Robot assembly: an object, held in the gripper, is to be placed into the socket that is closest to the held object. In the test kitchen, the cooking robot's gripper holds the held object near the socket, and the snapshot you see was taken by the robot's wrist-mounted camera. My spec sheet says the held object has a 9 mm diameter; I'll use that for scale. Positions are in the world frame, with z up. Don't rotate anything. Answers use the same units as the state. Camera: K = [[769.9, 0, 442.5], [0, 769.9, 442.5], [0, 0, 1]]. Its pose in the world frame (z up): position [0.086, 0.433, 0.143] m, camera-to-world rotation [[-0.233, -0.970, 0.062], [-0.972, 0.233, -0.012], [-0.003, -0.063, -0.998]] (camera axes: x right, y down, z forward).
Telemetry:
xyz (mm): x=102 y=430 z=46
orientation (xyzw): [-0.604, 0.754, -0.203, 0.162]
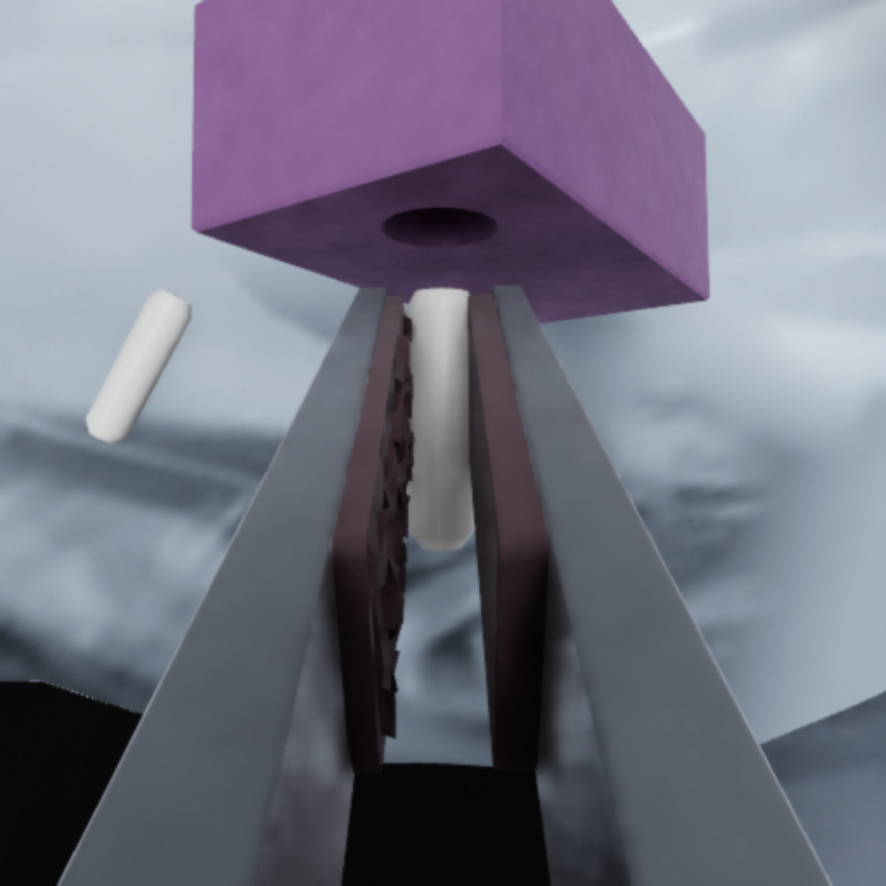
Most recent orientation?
[-0.604, 0.754, -0.203, 0.162]
